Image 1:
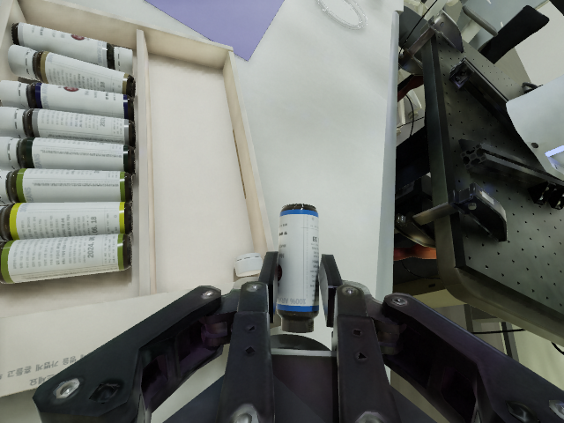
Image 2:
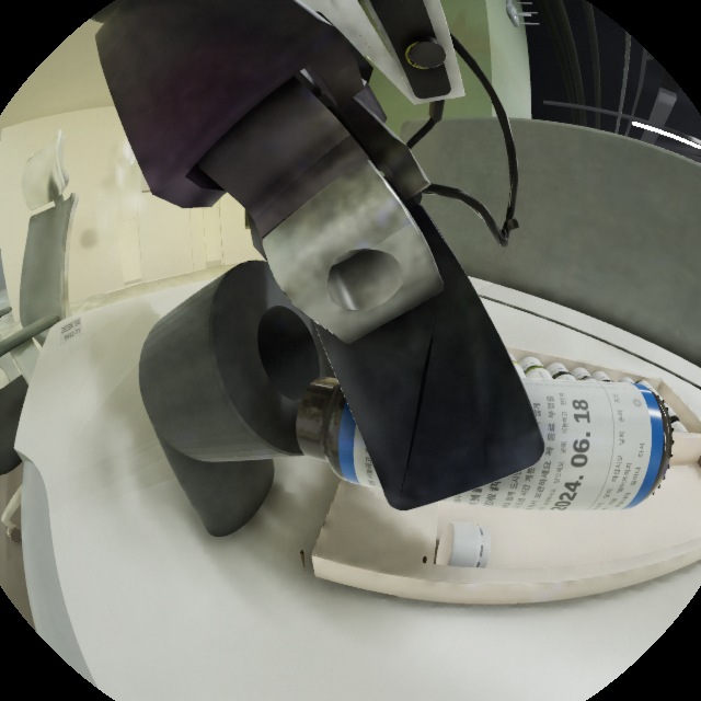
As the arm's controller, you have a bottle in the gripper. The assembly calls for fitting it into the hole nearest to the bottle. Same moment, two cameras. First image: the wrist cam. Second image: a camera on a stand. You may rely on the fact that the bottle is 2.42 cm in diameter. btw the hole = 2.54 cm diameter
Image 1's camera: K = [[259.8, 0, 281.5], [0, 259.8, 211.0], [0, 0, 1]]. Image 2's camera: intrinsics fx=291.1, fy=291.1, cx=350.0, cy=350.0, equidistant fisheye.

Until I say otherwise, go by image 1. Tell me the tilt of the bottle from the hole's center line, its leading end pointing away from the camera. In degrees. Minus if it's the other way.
-19

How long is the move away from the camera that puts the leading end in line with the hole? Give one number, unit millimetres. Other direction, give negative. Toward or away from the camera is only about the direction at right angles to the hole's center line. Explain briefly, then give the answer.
Image 1: leading end at [297, 329], hole at [287, 362]
Image 2: leading end at [320, 417], hole at [292, 352]
Let g be the gap along the axis, d the offset away from image 1's camera, and s the offset to the right in image 1
s ≈ 5.0 mm
In image 1 it looks 15.7 mm out along the axis: 0.82 g + 0.57 d - 0.01 s = 15.7
In image 2 it looks 15.5 mm across the axis (down is positive): 0.97 d - 0.25 s = 15.5
Solving: g = 7.2 mm, d = 17.3 mm
So: -17.3
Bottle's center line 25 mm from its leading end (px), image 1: [298, 283]
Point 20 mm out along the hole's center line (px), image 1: [287, 323]
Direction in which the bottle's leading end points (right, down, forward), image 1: [-0.03, 0.97, -0.25]
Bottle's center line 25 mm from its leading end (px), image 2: [434, 435]
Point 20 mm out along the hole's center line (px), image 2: [362, 328]
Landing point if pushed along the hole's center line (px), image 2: [294, 422]
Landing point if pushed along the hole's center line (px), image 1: [297, 342]

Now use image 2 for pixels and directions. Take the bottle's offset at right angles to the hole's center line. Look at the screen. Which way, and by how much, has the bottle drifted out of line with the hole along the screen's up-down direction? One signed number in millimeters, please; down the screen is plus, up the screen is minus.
+16.6 mm

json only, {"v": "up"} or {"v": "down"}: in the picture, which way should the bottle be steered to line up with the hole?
{"v": "up"}

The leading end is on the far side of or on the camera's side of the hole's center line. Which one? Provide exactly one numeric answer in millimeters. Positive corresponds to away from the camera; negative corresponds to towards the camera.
-6.9

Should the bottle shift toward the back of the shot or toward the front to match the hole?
Toward the back
